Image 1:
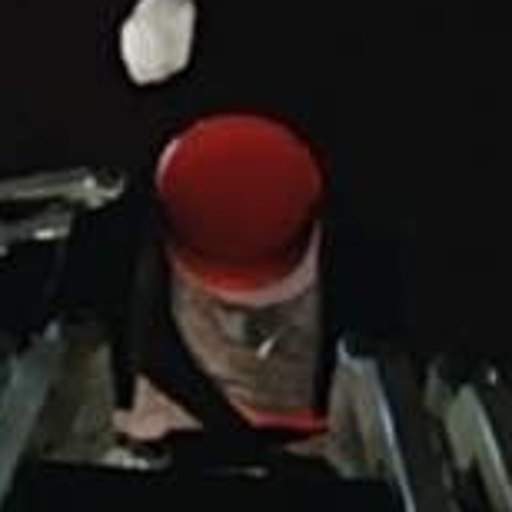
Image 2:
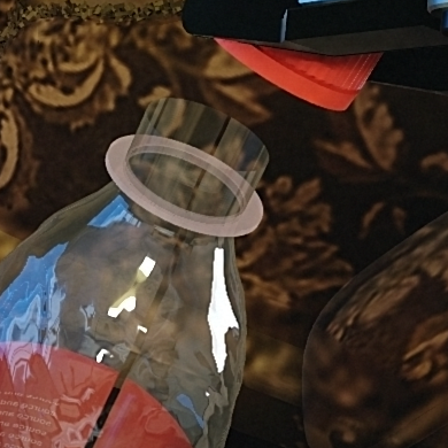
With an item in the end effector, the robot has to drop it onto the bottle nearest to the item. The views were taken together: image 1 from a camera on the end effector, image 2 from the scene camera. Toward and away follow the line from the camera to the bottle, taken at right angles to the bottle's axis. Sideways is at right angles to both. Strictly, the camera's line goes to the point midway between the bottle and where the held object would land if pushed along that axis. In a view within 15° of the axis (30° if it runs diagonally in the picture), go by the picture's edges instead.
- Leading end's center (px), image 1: (236, 218)
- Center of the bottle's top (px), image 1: (257, 233)
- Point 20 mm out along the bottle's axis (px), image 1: (243, 203)
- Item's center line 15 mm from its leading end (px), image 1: (237, 190)
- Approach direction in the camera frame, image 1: [0.20, 0.45, 0.87]
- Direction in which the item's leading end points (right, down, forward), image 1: [0.02, 0.45, 0.89]
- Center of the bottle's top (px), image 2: (186, 179)
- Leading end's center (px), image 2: (275, 62)
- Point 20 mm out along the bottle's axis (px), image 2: (226, 92)
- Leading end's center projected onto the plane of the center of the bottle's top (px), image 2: (209, 201)
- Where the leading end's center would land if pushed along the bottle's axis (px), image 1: (259, 264)
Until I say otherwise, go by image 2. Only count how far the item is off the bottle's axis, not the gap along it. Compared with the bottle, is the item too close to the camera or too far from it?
Too close
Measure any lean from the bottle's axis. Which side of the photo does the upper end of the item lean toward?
The right.
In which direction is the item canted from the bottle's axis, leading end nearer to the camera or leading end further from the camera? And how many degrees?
Nearer, 8 degrees
